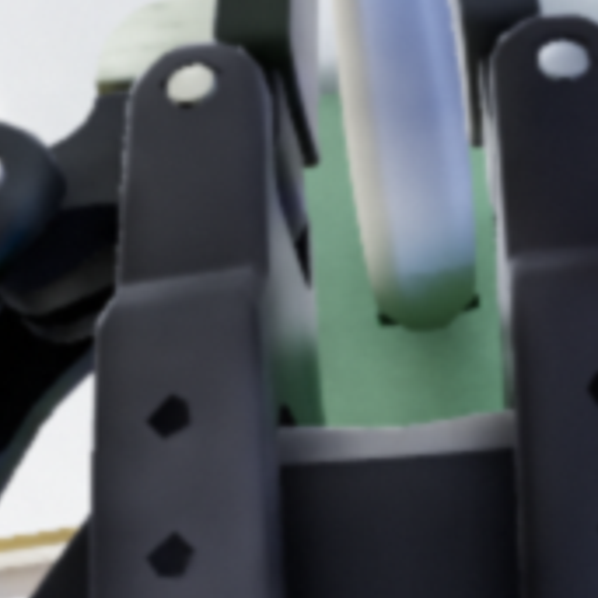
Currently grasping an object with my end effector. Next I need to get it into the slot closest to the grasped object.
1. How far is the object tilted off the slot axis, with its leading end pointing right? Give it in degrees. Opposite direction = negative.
-6
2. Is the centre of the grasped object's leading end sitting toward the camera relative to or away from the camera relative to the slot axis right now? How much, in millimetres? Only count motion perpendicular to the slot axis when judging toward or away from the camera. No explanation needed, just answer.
toward, 5 mm
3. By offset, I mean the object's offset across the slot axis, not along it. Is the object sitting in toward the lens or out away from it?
in
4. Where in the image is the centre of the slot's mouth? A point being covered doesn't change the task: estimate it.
(428, 312)
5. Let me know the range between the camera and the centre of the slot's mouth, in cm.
17.1 cm
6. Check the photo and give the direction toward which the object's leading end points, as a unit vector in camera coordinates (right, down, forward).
[0.11, 0.66, 0.74]
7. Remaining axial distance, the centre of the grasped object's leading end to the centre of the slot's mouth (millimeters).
2 mm
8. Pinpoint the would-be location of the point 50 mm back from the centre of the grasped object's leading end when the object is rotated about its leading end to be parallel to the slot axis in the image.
(361, 76)
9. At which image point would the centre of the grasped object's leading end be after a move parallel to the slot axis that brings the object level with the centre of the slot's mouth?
(430, 335)
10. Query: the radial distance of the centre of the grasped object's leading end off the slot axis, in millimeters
5 mm
